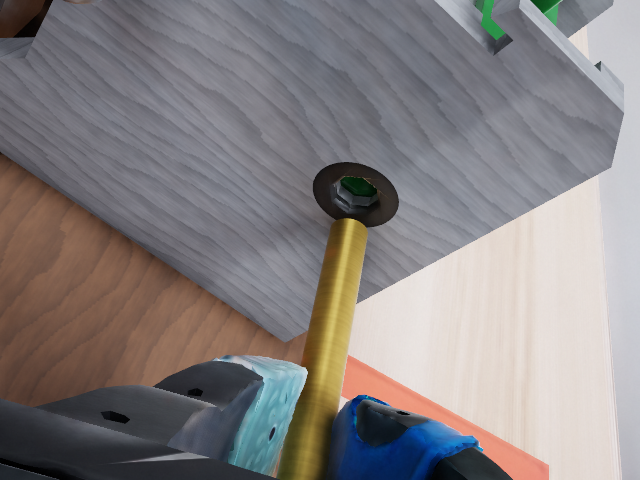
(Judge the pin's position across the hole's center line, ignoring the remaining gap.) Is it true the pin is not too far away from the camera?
No
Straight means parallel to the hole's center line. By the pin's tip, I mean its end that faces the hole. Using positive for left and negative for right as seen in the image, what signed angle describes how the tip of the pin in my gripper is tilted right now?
7°
